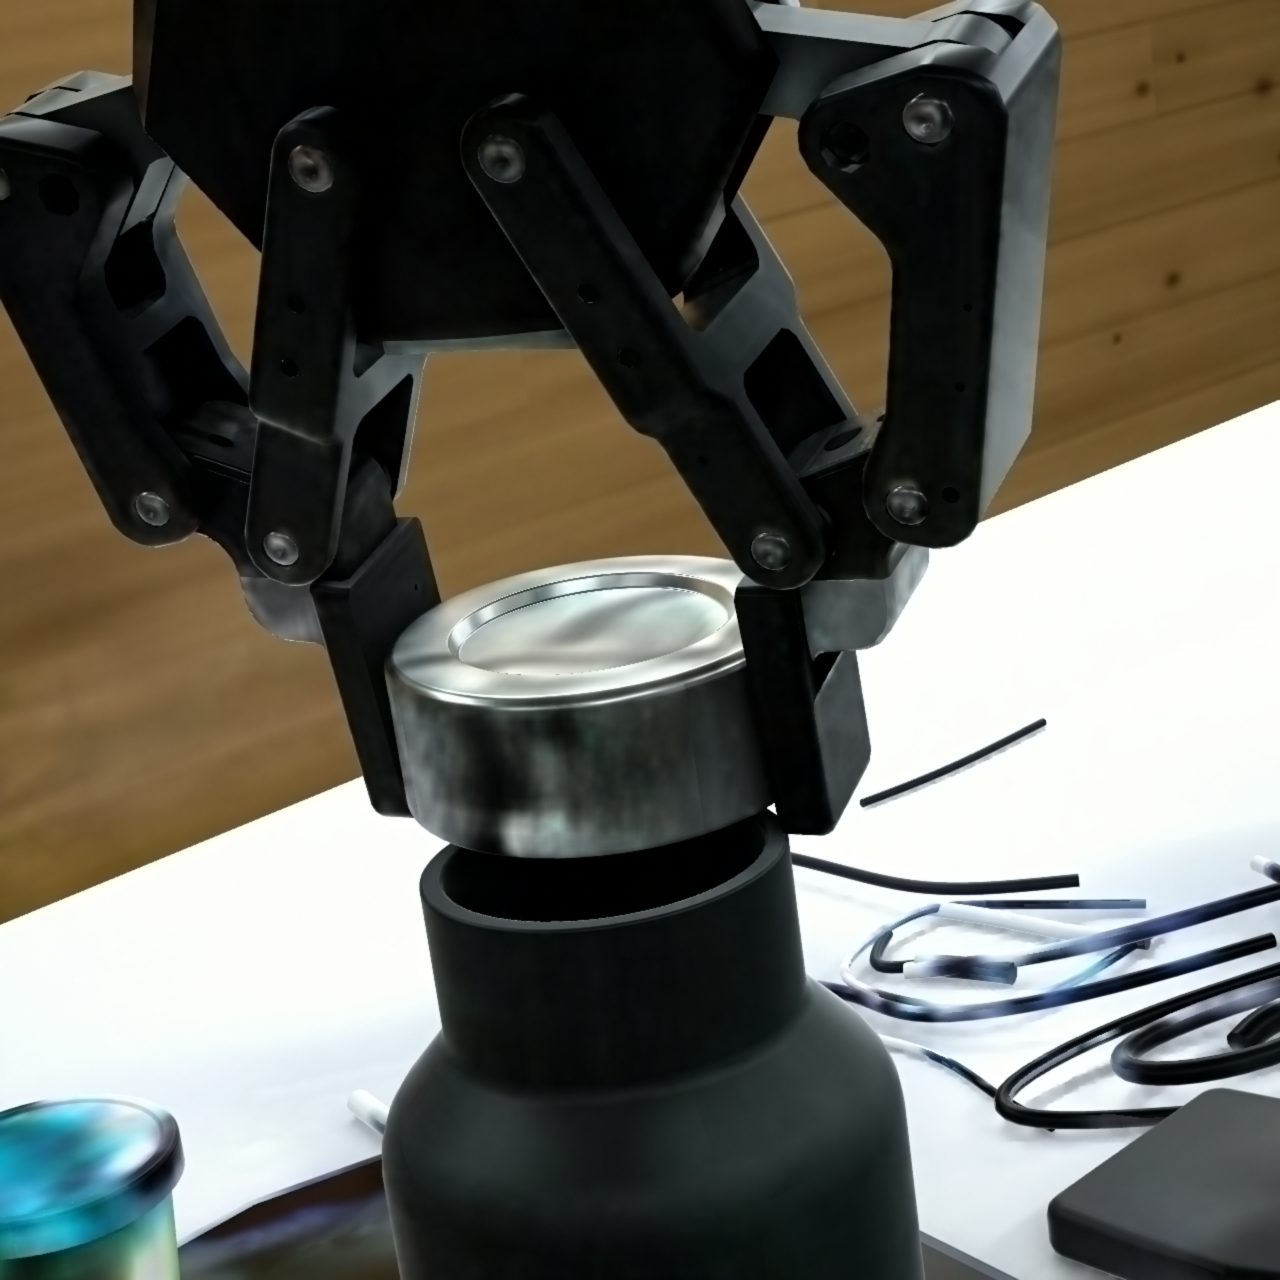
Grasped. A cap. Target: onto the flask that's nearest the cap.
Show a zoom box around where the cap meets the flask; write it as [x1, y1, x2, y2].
[280, 330, 1040, 1090]
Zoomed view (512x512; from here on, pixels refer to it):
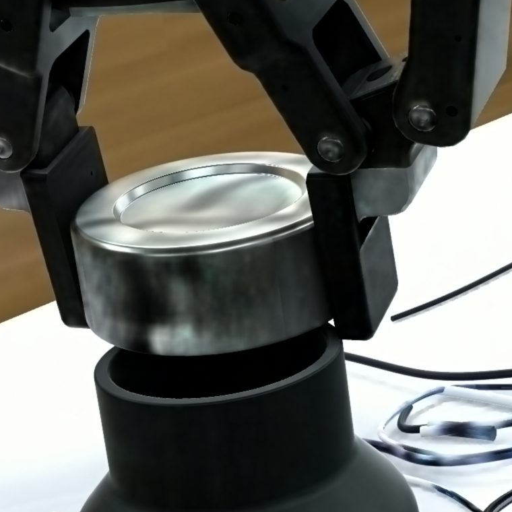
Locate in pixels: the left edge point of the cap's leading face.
(86, 318)
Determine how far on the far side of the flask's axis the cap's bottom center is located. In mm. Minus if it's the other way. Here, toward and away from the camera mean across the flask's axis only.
17.6
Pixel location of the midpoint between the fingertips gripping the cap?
(234, 327)
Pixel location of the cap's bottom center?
(224, 297)
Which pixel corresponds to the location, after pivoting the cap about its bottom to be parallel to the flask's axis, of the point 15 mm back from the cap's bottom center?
(214, 227)
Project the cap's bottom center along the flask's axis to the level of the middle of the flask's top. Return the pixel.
(227, 320)
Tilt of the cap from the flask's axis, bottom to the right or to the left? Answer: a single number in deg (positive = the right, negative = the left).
0
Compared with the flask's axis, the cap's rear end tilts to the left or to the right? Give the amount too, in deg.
0°
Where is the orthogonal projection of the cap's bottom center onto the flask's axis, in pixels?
(214, 329)
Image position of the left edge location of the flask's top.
(92, 371)
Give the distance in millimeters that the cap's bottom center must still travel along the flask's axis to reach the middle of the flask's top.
5.0 mm
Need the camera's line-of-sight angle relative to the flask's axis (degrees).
69
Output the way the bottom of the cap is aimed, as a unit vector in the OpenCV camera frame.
[0.13, 0.93, 0.33]
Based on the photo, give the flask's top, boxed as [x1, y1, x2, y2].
[92, 308, 342, 404]
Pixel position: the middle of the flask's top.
(217, 353)
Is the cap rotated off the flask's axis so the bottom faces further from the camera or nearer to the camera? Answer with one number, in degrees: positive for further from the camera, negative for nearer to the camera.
3
